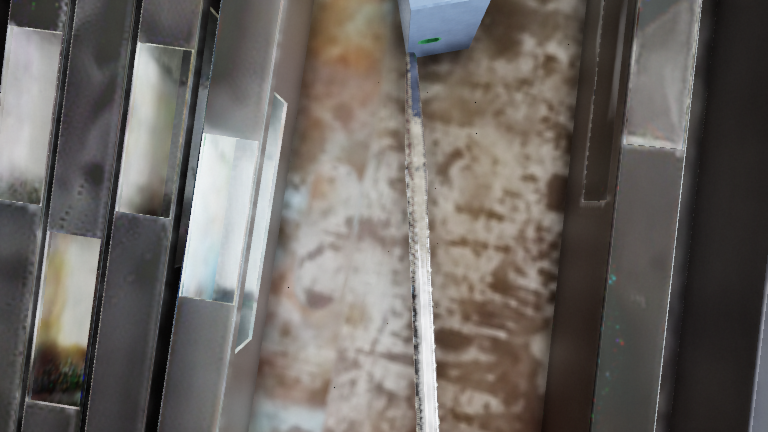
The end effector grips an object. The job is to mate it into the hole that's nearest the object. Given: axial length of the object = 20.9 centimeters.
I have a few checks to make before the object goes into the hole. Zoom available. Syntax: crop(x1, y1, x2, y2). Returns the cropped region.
crop(370, 10, 470, 110)
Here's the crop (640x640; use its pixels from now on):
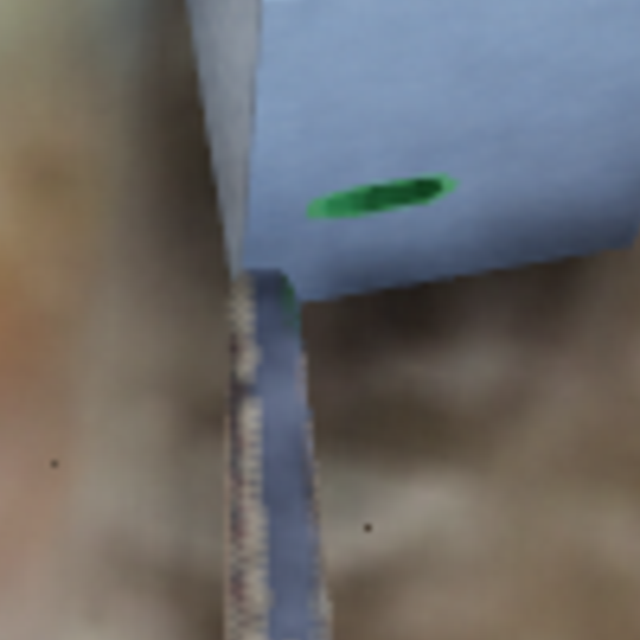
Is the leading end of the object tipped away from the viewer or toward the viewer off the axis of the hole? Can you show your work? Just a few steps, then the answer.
If it were straight, the object would be seen about 72° from end-on
It's seen about 51° from end-on
Its back end leans 72 - 51 = 21° toward the viewer, so its leading end points away from the viewer
=> Away
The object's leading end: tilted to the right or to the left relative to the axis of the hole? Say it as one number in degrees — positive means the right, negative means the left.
5
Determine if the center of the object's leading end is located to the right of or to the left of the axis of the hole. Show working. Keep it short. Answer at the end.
Leading end at (262,275), hole at (383,197)
Gap along the axis ≈ 2.3 mm
Pushed straight in, it lands at (255,232)
Its miss has a component of 131.8 px to the left
Scale that way ≈ 18.85 px/mm
Offset = 131.8 / 18.85 = 7.0 mm
=> Left
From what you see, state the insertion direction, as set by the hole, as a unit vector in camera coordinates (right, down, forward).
[-0.16, -0.99, -0.01]
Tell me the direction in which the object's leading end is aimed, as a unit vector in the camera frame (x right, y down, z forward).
[-0.02, -0.94, 0.34]
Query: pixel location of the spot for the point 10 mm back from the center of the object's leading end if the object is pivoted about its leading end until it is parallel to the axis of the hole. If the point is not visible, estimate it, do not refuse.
(291,458)
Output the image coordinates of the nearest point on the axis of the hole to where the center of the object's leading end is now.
(390,240)
